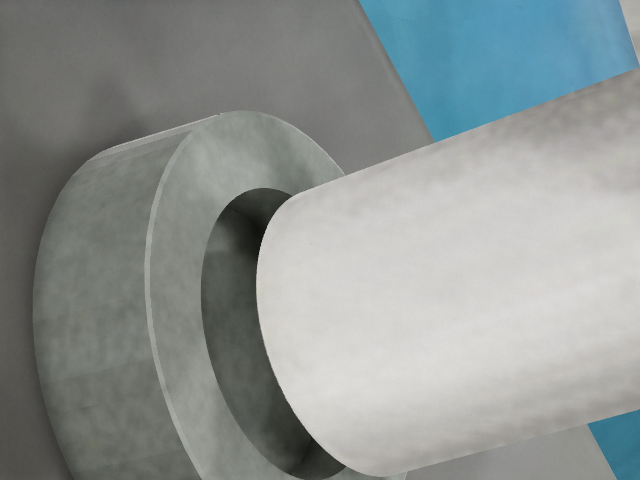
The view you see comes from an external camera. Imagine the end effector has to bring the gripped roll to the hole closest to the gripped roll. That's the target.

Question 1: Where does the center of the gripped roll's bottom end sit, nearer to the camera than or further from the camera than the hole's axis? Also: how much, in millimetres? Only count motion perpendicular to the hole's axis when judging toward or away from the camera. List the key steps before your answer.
Leading end at (349, 333), hole at (292, 333)
Gap along the axis ≈ 13.3 mm
Pushed straight in, it lands at (300, 344)
Its miss has a component of 5.1 px further from the camera
Scale that way ≈ 2.49 px/mm
Offset = 5.1 / 2.49 = 2.0 mm
So: Further, 2.0 mm
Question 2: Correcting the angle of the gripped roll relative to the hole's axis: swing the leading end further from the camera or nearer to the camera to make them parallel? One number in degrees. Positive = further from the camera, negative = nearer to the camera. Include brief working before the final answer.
If it were straight, the gripped roll would be seen about 58° from end-on
It's seen about 56° from end-on
Its tail end leans 58 - 56 = 2° nearer to the camera, so its leading end points further from the camera
So: -2
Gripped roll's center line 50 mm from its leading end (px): (538, 270)
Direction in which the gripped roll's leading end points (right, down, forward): [-0.78, 0.28, 0.56]
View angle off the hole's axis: 56°
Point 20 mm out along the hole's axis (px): (366, 315)
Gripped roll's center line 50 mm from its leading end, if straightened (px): (546, 286)
